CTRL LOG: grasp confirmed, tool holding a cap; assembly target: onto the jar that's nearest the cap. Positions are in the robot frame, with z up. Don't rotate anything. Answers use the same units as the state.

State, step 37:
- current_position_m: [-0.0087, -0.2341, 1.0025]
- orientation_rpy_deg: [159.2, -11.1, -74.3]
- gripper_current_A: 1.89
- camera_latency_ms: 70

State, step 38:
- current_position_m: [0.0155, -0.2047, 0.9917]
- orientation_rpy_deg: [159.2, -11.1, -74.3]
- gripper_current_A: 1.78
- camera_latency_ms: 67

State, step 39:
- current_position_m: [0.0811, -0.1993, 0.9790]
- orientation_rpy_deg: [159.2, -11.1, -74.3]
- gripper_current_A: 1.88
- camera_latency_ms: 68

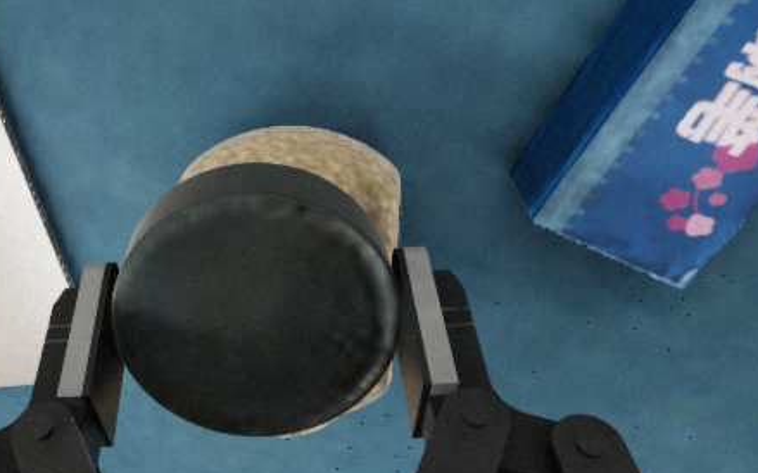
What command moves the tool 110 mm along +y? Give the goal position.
[0.0811, -0.0893, 0.9790]
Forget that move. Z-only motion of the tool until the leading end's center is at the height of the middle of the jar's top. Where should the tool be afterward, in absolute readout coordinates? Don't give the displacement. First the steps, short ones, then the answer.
Now at [0.0811, -0.1993, 0.9790]
Move by [0.0000, 0.0000, -0.0075]
x: 0.0811 + 0.0000 = 0.0811
y: -0.1993 + 0.0000 = -0.1993
z: 0.9790 - 0.0075 = 0.9715
Final answer: [0.0811, -0.1993, 0.9715]
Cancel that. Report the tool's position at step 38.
[0.0155, -0.2047, 0.9917]
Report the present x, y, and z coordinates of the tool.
[0.0811, -0.1993, 0.9790]
